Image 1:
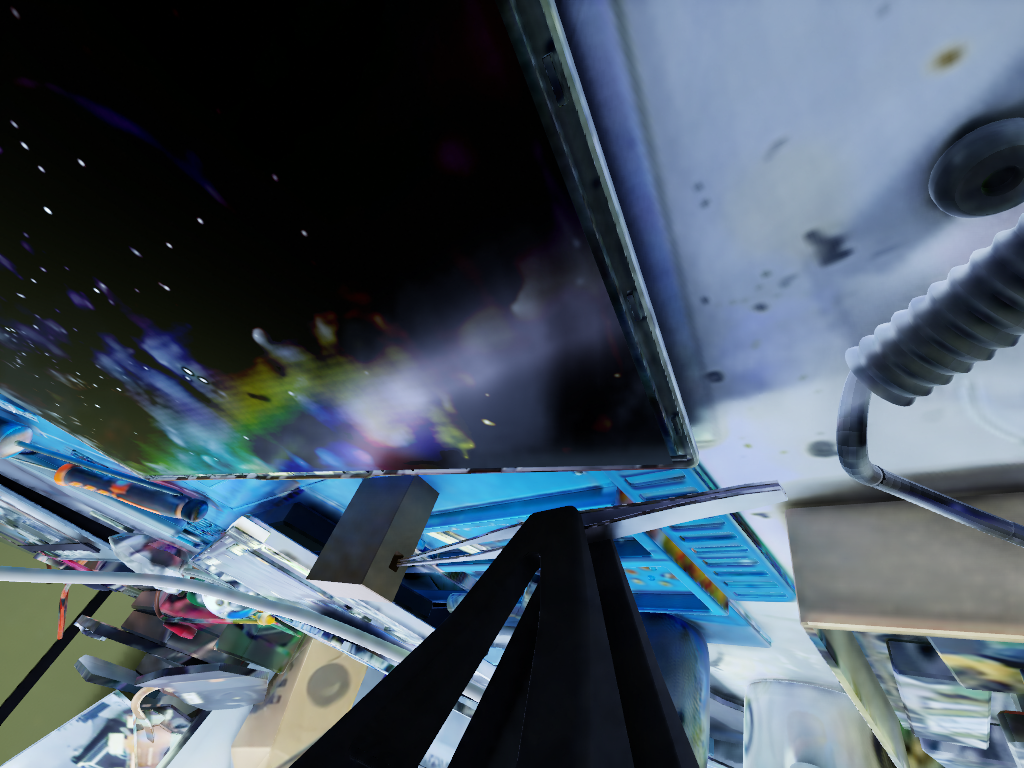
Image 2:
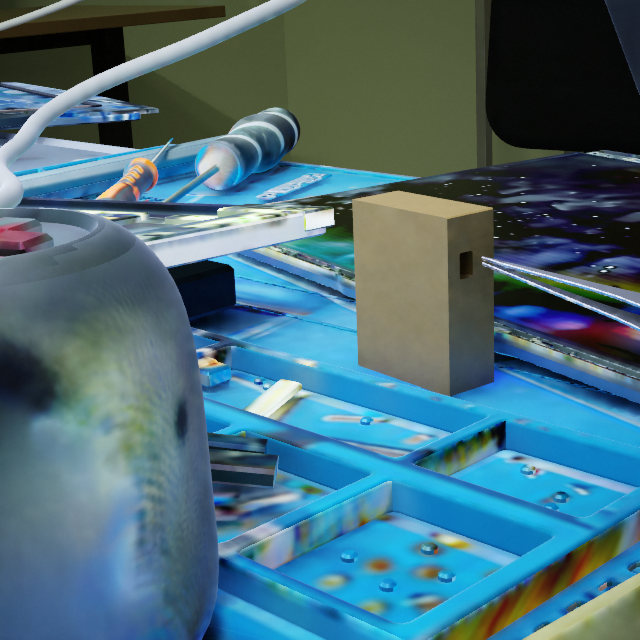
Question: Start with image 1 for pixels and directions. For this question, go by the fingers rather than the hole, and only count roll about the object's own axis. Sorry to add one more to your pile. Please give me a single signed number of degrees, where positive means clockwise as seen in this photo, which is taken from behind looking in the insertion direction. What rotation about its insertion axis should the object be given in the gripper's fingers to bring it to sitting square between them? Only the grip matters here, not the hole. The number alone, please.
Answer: 15
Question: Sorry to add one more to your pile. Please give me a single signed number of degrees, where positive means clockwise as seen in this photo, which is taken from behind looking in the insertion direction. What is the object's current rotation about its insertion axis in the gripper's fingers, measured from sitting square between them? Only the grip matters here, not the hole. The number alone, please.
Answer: -15
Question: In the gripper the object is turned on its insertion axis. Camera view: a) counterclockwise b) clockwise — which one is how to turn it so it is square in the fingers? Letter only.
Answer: b
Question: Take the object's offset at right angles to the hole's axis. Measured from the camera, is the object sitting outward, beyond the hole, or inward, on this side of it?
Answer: Inward
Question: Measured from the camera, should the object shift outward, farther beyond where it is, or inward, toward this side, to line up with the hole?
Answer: Outward
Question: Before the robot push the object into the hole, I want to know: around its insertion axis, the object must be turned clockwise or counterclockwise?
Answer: Clockwise
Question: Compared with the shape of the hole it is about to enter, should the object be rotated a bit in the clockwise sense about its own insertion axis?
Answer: Yes
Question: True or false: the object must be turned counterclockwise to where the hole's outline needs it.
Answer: False
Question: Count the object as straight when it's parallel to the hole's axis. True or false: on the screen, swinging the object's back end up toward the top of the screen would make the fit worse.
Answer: True
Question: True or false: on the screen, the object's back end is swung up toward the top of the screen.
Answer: True
